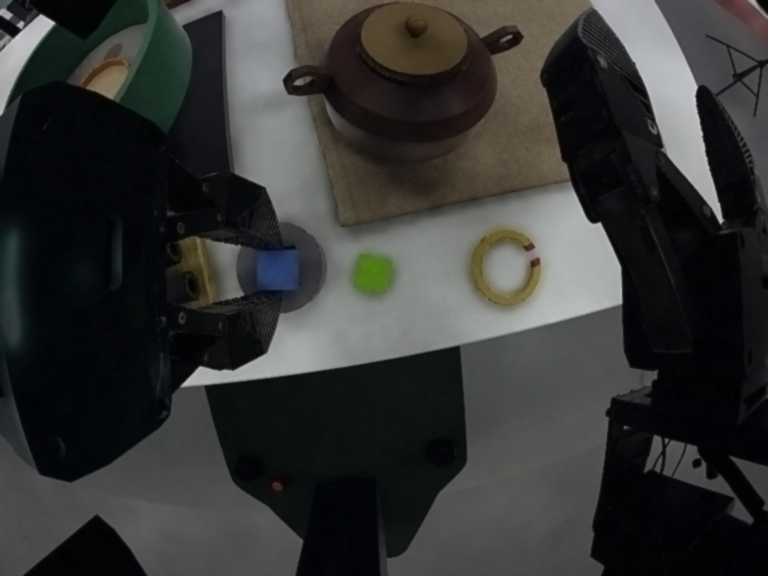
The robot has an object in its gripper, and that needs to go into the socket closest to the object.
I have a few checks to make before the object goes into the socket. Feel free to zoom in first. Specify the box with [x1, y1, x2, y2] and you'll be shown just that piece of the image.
[230, 220, 330, 320]
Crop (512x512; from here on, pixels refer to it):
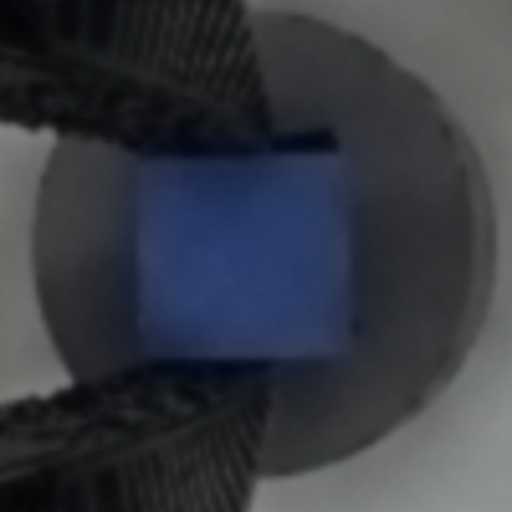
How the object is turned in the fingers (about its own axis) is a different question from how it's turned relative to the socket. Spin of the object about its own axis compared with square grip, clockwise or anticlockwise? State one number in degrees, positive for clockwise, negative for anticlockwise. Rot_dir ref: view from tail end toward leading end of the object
-1
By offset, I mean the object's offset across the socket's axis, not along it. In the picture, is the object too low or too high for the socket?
It's too low in the picture.
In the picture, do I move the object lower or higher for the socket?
Move it higher in the picture.
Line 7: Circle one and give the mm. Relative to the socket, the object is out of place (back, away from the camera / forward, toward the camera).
Forward, toward the camera, 4 mm
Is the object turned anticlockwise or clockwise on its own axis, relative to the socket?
clockwise
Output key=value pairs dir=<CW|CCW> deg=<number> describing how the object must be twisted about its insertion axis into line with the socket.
dir=CCW deg=6
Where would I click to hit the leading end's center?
[258, 257]
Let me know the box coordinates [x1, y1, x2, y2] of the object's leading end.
[166, 157, 353, 354]
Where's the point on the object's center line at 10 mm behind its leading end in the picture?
[237, 257]
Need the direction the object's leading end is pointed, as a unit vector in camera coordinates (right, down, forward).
[-0.05, -0.06, 1.00]
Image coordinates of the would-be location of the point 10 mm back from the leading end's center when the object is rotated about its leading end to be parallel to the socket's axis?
[236, 256]
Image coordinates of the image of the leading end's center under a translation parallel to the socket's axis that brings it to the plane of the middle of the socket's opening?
[271, 257]
